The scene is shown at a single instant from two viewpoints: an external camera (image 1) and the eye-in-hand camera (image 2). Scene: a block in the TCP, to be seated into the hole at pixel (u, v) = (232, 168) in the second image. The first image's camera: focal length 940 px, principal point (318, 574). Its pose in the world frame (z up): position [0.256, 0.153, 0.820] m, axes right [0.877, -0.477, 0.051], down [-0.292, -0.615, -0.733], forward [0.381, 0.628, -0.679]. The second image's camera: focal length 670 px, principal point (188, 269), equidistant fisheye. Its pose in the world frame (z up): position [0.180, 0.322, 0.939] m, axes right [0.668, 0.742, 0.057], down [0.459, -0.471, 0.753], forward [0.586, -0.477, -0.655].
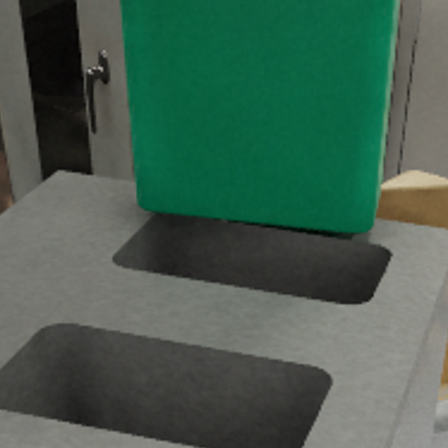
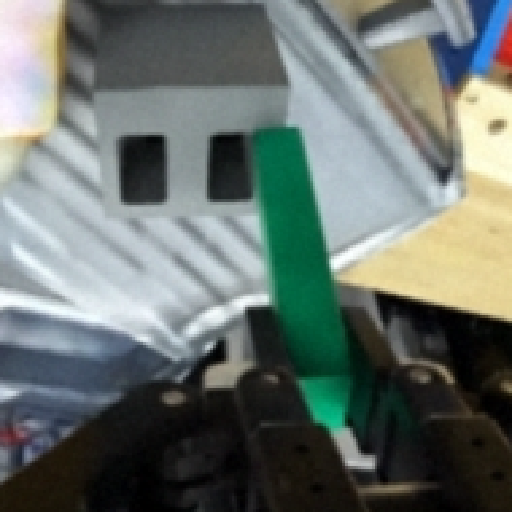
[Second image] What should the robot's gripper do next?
Swing the block's tail end 2° right, pivoting on its leading end. Turn it 7° clockwise, as seen from its tail end. Move the block 14.7 mm left. Then push it straight in.

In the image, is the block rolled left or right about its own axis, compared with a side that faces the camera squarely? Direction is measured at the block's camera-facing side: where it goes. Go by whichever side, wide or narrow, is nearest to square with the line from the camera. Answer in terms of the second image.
right
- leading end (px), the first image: (262, 197)
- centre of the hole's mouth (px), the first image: (254, 255)
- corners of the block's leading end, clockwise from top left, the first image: (163, 162), (382, 185), (371, 237), (132, 211)
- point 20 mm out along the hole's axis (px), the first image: (255, 60)
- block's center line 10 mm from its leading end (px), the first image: (263, 112)
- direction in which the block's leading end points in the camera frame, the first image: [-0.05, 0.71, 0.71]
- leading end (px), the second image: (277, 161)
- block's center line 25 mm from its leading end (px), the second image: (286, 216)
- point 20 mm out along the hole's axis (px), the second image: (239, 211)
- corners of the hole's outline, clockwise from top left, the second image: (209, 133), (260, 132), (253, 201), (206, 202)
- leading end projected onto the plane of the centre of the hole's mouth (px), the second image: (276, 160)
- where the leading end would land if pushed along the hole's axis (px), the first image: (262, 204)
